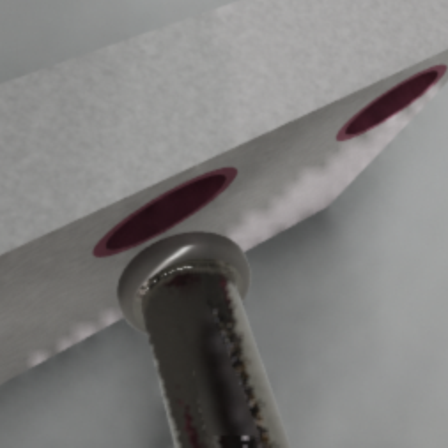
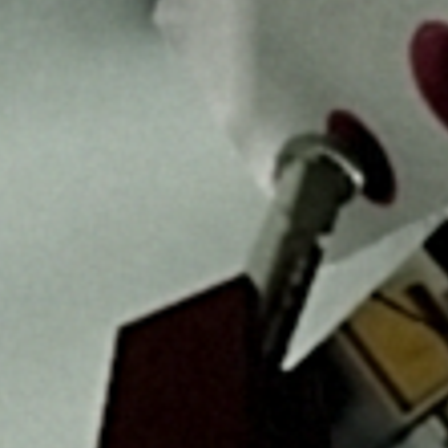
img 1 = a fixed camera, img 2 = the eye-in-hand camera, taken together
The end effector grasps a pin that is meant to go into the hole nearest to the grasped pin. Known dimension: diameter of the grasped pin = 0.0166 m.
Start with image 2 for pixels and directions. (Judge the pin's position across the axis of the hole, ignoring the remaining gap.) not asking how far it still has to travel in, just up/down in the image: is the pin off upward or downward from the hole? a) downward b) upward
b

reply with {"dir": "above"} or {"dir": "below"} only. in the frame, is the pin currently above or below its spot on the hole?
{"dir": "above"}

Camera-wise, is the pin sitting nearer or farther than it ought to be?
nearer

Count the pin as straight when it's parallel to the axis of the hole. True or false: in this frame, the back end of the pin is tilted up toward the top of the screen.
False

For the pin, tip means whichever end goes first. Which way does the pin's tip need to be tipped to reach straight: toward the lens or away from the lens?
Toward the lens, by 26°.

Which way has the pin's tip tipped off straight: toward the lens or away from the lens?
Away from the lens, by 26°.

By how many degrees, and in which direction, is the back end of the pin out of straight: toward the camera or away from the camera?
26°, toward the camera
